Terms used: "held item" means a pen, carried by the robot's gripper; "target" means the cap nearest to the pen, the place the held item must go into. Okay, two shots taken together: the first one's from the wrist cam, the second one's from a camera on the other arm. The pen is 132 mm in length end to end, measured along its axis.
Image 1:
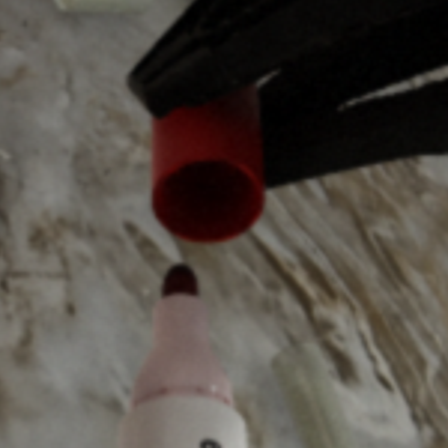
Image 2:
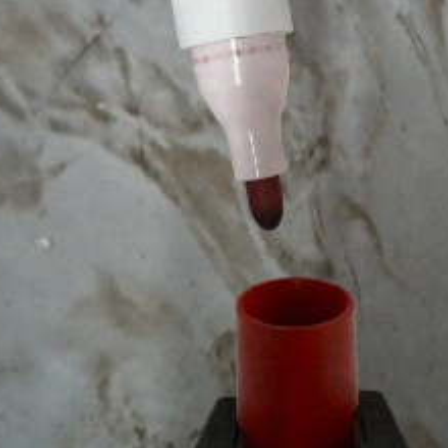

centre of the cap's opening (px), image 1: (208,201)
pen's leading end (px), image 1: (180,265)
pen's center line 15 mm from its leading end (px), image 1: (180,352)
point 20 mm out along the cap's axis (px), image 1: (212,292)
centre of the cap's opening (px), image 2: (295,300)
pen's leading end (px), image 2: (271,230)
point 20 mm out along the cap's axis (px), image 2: (292,150)
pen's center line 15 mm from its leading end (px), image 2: (252,123)
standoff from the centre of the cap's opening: 7.4 mm
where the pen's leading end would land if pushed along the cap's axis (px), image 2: (272,281)
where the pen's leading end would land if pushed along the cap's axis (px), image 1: (179,234)
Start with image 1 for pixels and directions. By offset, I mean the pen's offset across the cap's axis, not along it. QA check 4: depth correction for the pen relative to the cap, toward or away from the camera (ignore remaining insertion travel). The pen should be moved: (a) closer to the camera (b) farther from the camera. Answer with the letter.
a
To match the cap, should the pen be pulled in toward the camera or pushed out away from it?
Pulled in
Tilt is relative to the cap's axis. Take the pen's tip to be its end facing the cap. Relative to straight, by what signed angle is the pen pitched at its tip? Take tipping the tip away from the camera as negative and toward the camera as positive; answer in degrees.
+10°
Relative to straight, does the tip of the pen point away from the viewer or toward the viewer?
toward
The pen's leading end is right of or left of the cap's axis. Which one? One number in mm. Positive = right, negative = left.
-4.0
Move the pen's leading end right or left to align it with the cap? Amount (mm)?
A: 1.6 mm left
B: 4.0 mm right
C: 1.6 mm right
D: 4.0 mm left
B
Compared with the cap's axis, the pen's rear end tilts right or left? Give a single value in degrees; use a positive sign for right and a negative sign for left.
0
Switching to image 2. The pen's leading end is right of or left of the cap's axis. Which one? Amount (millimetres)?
3.1 mm left
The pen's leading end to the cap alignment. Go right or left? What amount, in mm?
3.1 mm right
